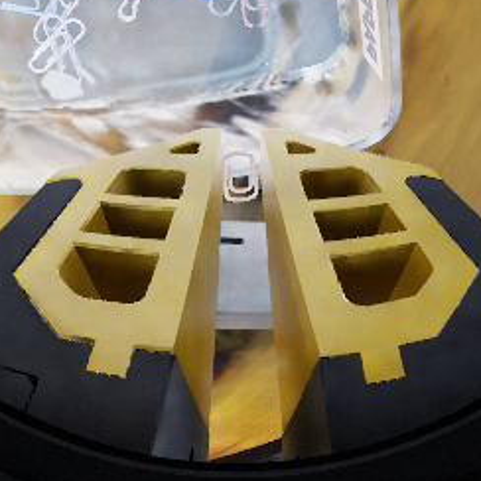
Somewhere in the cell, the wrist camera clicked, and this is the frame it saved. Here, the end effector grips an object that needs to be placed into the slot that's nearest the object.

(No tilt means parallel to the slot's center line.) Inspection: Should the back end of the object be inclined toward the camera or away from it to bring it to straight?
The back end should be inclined 5° away from the camera.

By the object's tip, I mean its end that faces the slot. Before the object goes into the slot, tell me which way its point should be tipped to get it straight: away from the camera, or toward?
Toward

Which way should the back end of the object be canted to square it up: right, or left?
It should be canted right.

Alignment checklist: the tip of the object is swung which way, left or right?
right
